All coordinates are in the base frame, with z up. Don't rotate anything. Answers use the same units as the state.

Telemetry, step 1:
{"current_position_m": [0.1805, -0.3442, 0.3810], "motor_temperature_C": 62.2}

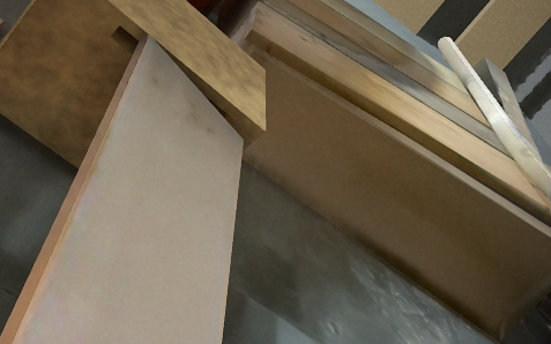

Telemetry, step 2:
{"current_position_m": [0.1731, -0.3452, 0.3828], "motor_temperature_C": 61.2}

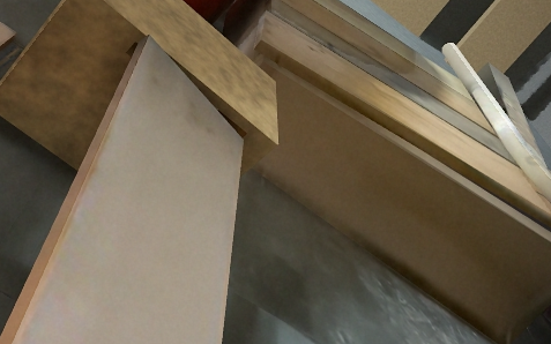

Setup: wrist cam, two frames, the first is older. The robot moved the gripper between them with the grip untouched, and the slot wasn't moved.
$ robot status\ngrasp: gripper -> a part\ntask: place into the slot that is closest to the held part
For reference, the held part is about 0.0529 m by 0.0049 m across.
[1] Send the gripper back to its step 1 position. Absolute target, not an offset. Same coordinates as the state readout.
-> [0.1805, -0.3442, 0.3810]
